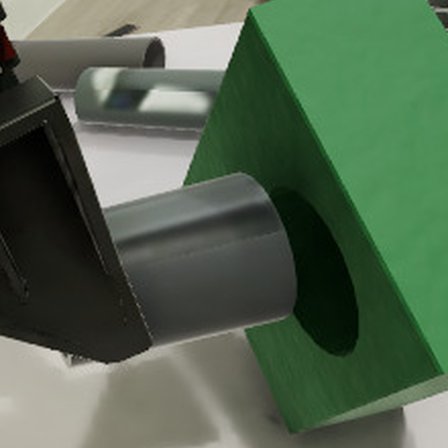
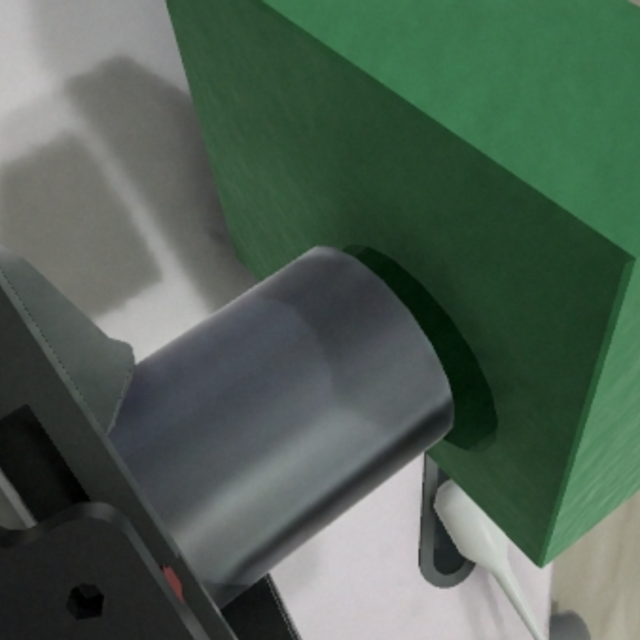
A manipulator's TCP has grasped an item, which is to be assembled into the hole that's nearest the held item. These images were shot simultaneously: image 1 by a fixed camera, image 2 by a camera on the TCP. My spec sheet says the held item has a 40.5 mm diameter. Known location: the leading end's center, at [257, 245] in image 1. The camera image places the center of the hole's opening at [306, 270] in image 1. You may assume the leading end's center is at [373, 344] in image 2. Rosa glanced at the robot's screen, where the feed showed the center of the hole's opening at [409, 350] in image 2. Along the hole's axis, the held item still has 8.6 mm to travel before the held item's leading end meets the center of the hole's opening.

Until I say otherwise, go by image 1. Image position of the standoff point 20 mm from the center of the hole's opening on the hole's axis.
[229, 292]
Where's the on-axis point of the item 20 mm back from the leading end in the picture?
[182, 264]
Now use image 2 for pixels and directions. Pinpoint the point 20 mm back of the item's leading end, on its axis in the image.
[285, 406]
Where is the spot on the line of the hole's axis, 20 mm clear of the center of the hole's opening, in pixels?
[327, 408]
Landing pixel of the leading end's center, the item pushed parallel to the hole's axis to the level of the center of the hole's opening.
[409, 319]
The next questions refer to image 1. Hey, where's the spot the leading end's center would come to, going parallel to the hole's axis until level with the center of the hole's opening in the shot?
[290, 236]
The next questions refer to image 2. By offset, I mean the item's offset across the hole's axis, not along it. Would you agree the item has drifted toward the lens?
Yes
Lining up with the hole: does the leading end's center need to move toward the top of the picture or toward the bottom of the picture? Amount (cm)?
0.47 cm down
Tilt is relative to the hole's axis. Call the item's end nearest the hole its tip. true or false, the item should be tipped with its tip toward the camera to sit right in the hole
true
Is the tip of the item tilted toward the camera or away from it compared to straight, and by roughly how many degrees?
Away from the camera, 2°
